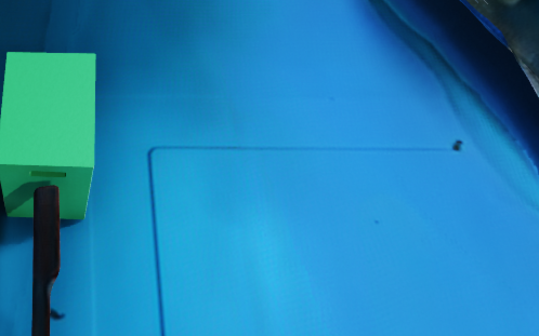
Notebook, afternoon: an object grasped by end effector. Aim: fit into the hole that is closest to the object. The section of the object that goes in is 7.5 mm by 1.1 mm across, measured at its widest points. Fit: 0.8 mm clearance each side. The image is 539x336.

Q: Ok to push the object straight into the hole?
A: Not yet. Tilt the object's rear end 8.2 deg toward the viewer, pivoting on its leading end. Turn it 2.6 deg anticlockwise, as seen from its rear end. Shift the object 1.6 mm toward the viewer. Then guide it straight in.
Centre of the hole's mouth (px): (47, 174)
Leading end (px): (47, 185)
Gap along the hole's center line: 2.3 mm
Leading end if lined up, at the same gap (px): (47, 182)
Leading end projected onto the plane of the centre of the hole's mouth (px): (47, 177)
